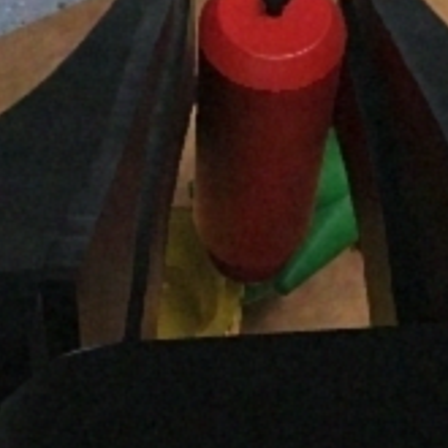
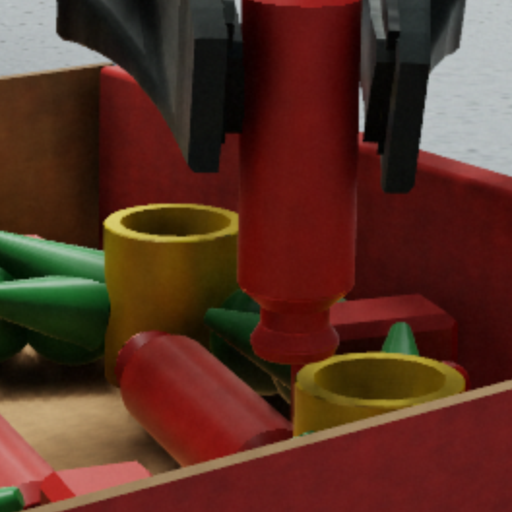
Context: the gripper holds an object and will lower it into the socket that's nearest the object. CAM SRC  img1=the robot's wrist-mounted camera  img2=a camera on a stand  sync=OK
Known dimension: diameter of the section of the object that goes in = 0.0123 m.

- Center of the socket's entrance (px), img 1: (159, 282)
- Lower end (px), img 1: (249, 246)
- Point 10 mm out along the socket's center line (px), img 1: (158, 249)
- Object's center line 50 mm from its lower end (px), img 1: (272, 28)
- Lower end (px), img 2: (294, 352)
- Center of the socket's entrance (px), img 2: (380, 378)
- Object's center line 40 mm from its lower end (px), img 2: (300, 69)
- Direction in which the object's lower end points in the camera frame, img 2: [-0.05, 0.96, 0.28]
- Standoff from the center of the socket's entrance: 5.1 mm
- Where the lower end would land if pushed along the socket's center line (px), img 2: (293, 387)
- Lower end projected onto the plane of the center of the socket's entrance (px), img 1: (247, 262)

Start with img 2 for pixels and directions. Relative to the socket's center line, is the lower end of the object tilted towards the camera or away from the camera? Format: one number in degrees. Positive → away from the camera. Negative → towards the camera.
0

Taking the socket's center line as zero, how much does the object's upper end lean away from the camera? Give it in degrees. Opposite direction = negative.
0

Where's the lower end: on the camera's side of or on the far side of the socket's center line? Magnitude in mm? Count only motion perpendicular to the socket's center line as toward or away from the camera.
Camera's side, 4.5 mm

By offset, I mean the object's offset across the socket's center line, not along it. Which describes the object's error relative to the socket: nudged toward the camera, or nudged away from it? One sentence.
It's nudged toward the camera.

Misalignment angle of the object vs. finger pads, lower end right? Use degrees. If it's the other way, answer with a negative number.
1
